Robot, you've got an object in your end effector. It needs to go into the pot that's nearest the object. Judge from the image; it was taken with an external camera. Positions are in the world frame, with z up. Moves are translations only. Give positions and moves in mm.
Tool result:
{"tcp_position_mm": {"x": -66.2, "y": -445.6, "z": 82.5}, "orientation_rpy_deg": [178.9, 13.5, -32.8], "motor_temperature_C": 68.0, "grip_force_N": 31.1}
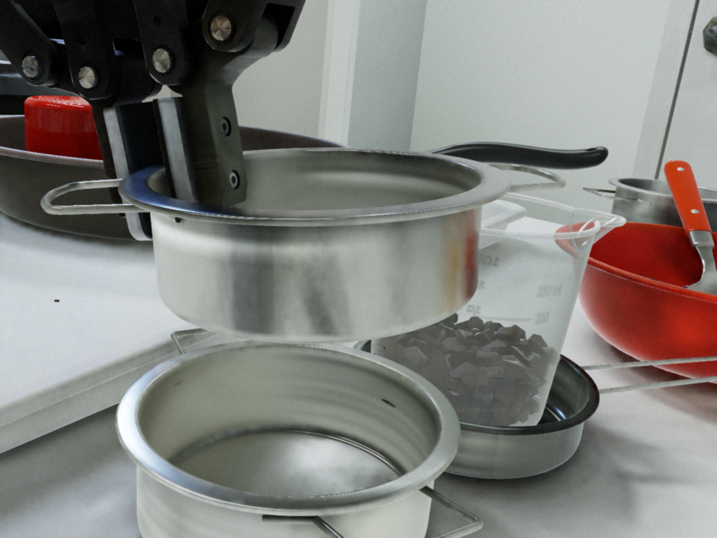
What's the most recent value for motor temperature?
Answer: 68.0 C

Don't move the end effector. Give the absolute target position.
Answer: {"x": -66.2, "y": -445.6, "z": 82.5}
